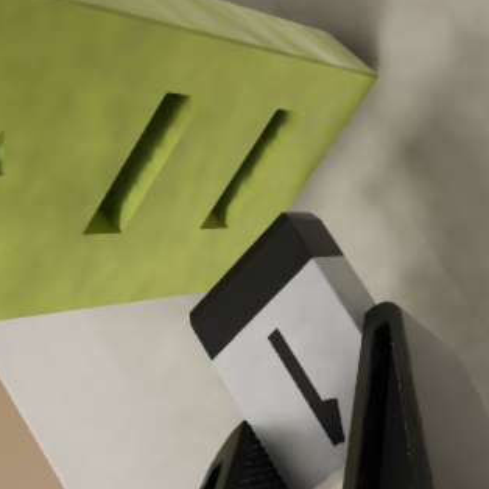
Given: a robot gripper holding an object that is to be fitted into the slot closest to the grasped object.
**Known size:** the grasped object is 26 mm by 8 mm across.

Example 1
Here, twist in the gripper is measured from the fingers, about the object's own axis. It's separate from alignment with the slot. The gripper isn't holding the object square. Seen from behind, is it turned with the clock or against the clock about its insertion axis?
It's turned against the clock.
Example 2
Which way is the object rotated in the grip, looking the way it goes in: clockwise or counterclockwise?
counterclockwise
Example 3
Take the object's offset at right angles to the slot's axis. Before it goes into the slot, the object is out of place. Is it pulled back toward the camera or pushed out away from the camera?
Pulled back
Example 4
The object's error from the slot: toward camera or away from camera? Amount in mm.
Toward camera, 3.0 mm.
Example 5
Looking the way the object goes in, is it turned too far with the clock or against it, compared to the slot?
Against it
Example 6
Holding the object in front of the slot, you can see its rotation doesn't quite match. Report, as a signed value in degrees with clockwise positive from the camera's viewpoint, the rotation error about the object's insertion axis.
-6 degrees
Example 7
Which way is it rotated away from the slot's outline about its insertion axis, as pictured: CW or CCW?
CCW
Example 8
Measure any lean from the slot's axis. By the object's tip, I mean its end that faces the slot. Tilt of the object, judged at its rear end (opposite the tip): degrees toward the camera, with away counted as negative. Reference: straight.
2°
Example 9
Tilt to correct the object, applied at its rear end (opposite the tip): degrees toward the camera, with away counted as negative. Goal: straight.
-2°
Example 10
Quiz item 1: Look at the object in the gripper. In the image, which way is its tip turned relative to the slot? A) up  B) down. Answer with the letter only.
A
